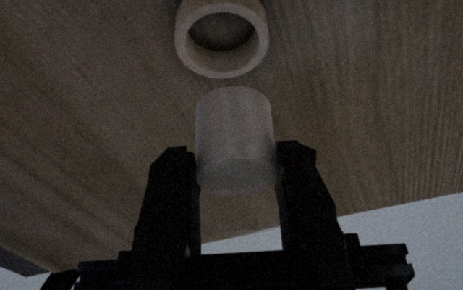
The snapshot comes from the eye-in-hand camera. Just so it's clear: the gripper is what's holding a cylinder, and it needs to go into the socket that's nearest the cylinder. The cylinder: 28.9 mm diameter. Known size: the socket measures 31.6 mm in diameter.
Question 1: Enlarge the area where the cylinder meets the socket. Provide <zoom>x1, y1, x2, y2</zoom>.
<zoom>130, 0, 380, 250</zoom>
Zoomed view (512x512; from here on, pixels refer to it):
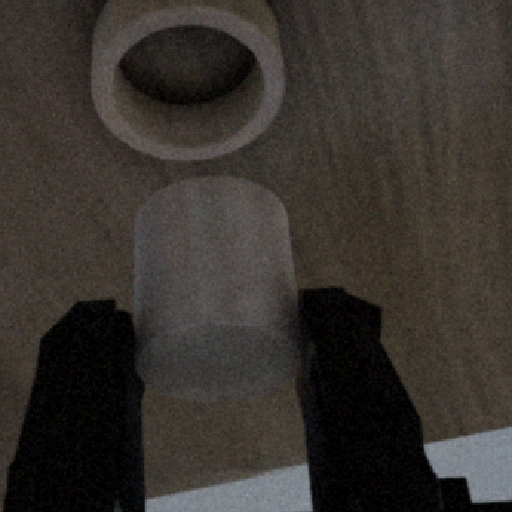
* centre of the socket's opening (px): [188, 91]
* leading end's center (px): [211, 225]
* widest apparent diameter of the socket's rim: 151 px
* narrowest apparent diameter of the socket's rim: 121 px
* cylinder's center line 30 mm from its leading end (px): [219, 365]
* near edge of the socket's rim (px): [184, 26]
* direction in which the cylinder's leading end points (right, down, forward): [-0.04, -0.84, 0.54]
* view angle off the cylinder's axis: 53°
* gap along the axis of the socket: 35.2 mm
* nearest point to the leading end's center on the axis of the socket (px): [194, 214]
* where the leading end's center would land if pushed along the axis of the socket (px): [203, 102]
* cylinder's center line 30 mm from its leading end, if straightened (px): [219, 358]
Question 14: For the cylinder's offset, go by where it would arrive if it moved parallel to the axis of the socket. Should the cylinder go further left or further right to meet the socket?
left
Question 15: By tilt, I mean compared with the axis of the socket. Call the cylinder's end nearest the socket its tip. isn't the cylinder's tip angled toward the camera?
yes
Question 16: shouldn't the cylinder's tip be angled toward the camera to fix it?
no
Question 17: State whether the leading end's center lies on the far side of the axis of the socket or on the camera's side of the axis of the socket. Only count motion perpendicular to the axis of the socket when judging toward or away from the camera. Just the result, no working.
far side
